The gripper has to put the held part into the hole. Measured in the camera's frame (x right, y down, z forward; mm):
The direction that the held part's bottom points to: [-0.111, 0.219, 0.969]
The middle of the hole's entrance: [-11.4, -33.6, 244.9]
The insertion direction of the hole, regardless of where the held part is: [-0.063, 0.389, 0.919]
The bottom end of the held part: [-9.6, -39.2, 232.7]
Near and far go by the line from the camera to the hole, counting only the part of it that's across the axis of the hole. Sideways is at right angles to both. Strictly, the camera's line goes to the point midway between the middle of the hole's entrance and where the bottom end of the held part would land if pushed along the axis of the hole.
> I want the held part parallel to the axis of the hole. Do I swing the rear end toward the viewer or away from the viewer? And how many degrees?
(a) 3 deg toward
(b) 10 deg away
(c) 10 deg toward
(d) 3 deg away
b
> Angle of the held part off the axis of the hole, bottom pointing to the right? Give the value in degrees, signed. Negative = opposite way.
-3
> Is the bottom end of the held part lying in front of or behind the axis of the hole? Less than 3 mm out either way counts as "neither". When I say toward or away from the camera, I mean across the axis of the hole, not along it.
neither
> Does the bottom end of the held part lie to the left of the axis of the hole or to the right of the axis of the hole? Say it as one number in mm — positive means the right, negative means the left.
0.9
